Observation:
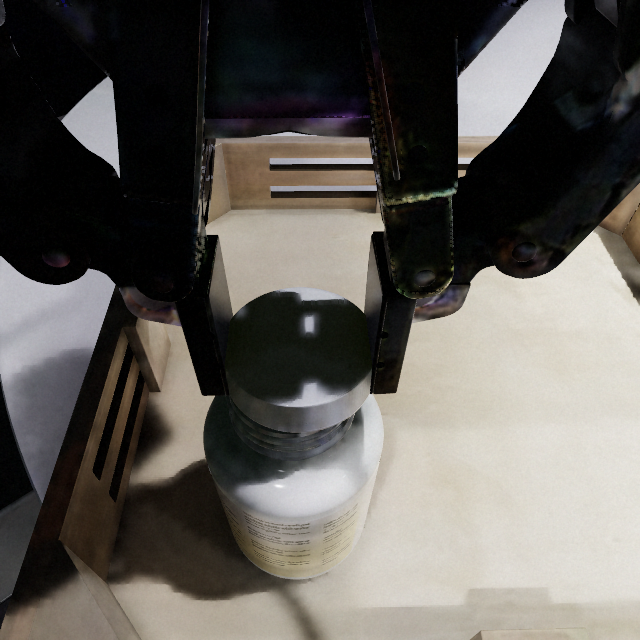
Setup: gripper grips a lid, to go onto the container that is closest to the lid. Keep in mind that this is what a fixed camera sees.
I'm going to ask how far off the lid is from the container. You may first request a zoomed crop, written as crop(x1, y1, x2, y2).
crop(140, 280, 390, 530)
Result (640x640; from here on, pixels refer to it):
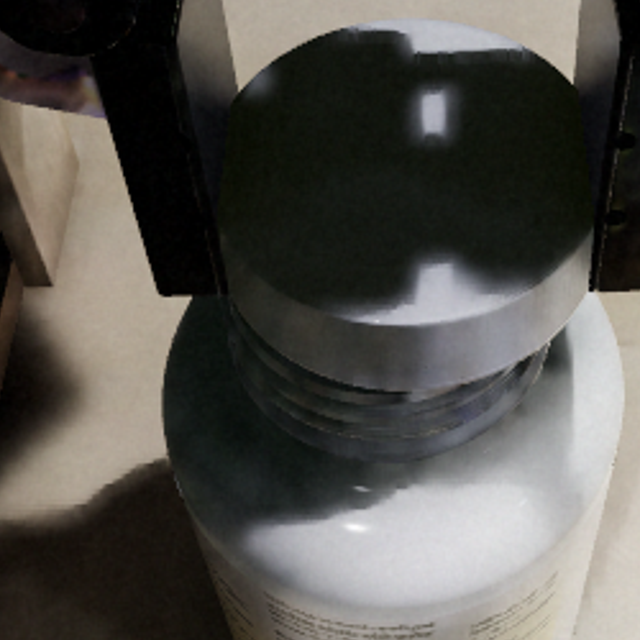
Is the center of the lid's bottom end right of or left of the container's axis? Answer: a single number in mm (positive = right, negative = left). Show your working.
Leading end at [410, 223], container at [389, 252]
Gap along the axis ≈ 4.6 mm
Pushed straight on, it lands at [410, 249]
Its miss has a component of 21.7 px right
Scale that way ≈ 9.33 px/mm
Offset = 21.7 / 9.33 = 2.3 mm
=> 2.3
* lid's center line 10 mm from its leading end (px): [407, 162]
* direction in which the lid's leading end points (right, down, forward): [-0.01, 0.67, 0.74]
